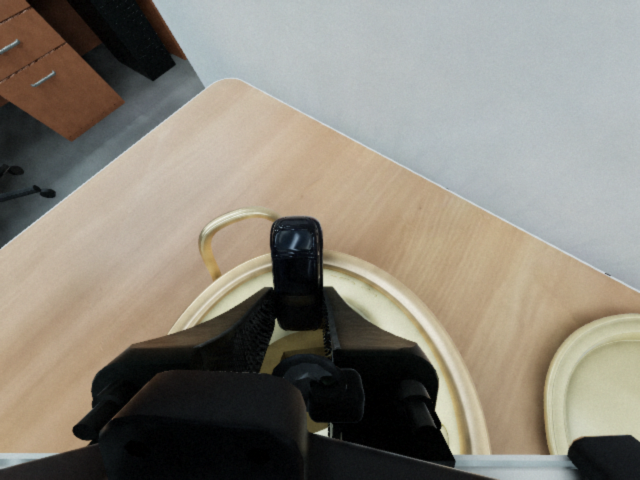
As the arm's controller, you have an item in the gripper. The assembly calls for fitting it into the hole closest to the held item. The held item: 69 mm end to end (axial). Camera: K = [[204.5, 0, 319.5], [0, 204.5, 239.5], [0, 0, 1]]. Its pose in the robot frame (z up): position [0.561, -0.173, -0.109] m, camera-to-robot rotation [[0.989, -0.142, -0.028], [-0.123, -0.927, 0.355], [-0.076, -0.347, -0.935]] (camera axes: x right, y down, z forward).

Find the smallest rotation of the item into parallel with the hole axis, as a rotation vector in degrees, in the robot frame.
[-10, -3, 7]
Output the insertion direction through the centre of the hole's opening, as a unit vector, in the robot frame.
[0.00, -0.91, -0.42]
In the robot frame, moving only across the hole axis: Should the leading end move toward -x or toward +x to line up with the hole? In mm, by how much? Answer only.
-x, 1 mm
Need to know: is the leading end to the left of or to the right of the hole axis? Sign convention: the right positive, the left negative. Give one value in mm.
1
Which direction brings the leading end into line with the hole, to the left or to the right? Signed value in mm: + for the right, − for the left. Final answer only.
-1
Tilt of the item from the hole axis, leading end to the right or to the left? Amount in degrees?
Left, 6°
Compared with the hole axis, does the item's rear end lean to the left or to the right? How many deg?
Right, 6°
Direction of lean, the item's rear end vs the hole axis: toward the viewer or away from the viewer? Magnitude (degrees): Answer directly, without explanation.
Toward, 11°
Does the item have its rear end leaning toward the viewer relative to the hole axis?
Yes
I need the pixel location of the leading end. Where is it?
(301, 328)
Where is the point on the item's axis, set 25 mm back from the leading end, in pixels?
(299, 291)
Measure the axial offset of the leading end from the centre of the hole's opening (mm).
18 mm
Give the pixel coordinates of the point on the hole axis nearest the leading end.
(299, 328)
